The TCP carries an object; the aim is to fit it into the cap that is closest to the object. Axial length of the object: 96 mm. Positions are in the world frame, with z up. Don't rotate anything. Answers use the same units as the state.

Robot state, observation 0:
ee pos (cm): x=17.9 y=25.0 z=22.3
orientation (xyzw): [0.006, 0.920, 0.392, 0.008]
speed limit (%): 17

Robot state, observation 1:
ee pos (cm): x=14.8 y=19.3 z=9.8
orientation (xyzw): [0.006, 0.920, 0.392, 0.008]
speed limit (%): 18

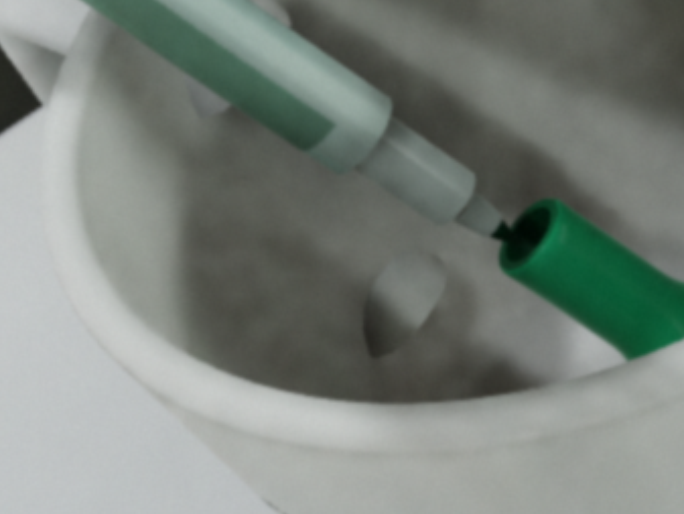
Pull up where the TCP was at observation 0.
x=17.9 y=25.0 z=22.3
